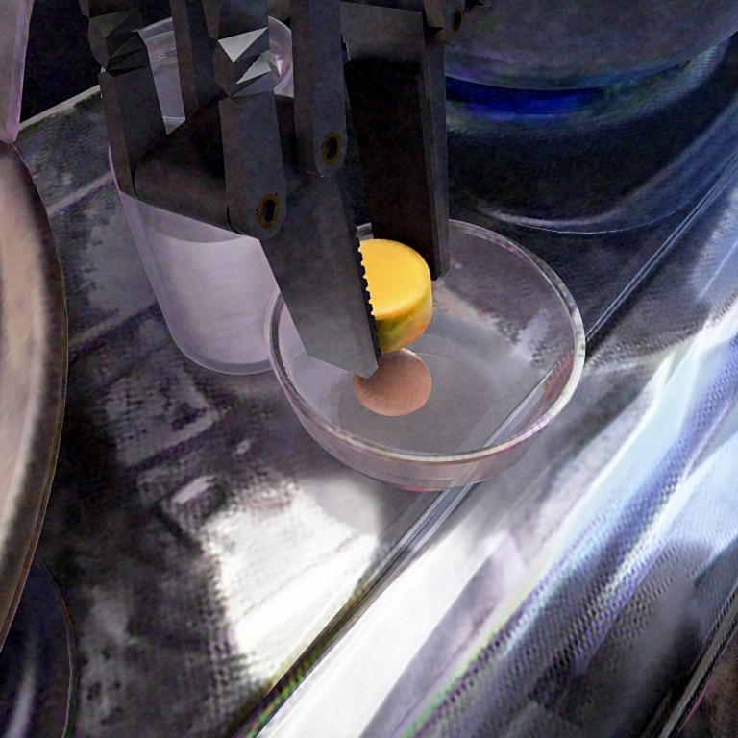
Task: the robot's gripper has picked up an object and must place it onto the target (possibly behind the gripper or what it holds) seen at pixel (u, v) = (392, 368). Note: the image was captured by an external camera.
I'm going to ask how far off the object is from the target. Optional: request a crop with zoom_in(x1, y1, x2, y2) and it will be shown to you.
zoom_in(280, 240, 460, 420)
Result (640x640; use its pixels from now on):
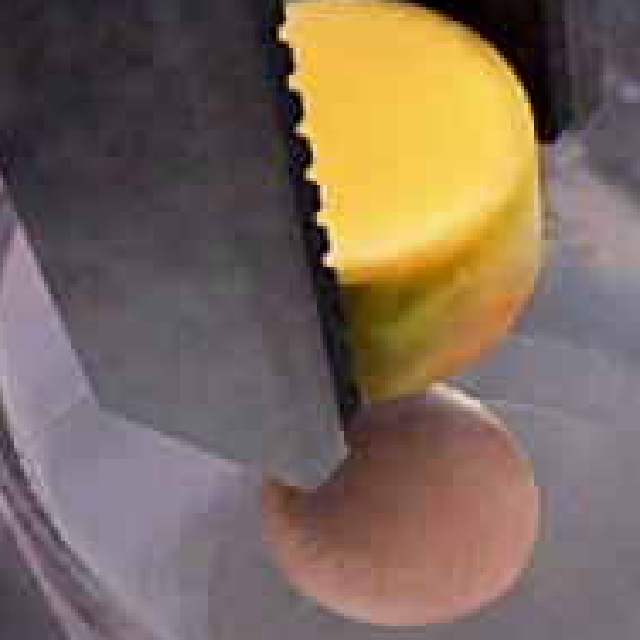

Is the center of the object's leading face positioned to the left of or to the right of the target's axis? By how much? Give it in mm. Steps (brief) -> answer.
Leading end at (348, 256), target at (398, 458)
Gap along the axis ≈ 22.7 mm
Pushed straight on, it lands at (347, 425)
Its miss has a component of 52.2 px to the left
Scale that way ≈ 11.37 px/mm
Offset = 52.2 / 11.37 = 4.6 mm
=> left, 4.6 mm

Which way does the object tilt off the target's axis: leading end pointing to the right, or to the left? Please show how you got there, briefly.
Leading end at (348, 256)
10 mm back along its center line: (340, 168)
If it were straight, that would be at (349, 171)
The difference has a component of 9.1 px to the left
At about 12.81 px/mm, that's 9.1 / 12.81 = 0.7 mm
Its top leans asin(0.7 / 10) = 4° that way, so its leading end points to the right
=> right

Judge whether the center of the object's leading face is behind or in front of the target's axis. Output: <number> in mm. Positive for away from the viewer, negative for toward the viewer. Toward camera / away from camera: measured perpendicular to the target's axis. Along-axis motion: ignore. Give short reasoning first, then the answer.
Leading end at (348, 256), target at (398, 458)
Gap along the axis ≈ 22.7 mm
Pushed straight on, it lands at (347, 425)
Its miss has a component of 31.7 px away from the viewer
Scale that way ≈ 9.17 px/mm
Offset = 31.7 / 9.17 = 3.5 mm
=> 3.5

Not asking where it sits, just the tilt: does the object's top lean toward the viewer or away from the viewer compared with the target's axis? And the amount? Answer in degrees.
away, 2 degrees

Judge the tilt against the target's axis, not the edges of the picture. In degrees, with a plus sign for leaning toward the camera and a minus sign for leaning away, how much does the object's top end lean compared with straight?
-2°
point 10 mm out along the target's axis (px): (401, 387)
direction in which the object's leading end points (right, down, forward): [0.07, 0.62, 0.78]
